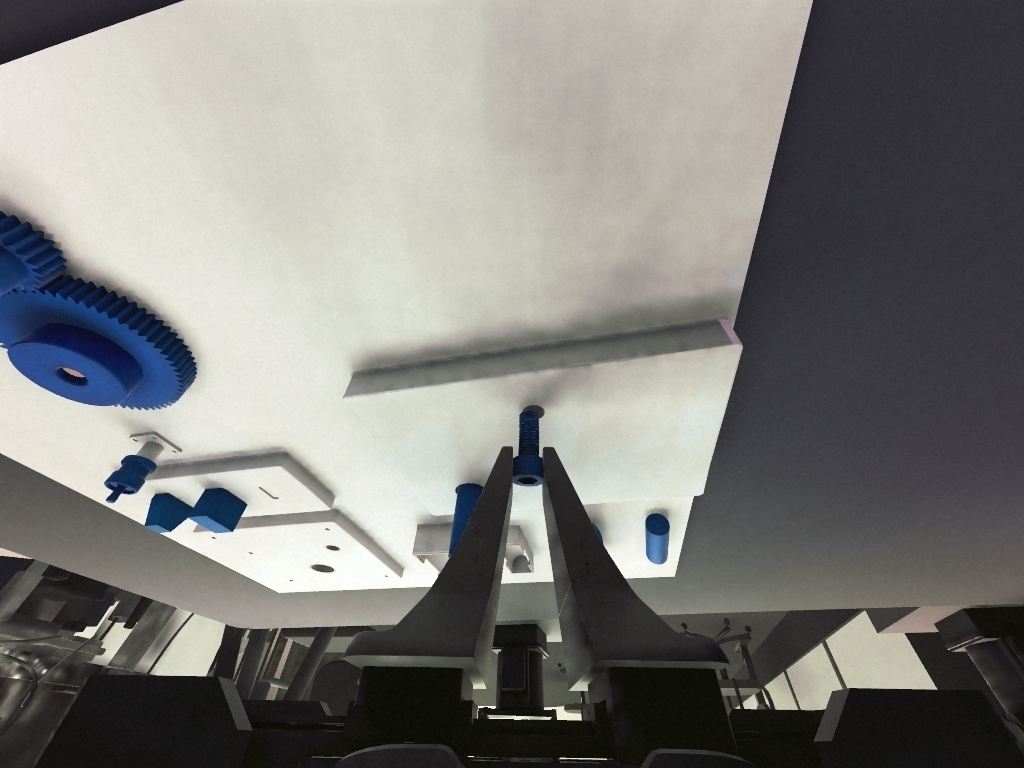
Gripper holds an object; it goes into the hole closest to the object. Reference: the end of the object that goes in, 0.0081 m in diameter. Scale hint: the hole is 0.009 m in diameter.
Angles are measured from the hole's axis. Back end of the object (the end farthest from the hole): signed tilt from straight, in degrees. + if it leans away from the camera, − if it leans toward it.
9°
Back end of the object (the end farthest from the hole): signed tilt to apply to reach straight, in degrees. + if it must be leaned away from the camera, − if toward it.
-9°
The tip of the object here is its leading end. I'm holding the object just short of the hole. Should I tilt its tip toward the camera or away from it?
Away from the camera.
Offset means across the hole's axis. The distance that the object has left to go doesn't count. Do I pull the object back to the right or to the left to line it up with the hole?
right
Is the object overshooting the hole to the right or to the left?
left
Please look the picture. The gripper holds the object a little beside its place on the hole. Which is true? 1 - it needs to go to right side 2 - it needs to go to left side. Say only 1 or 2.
1
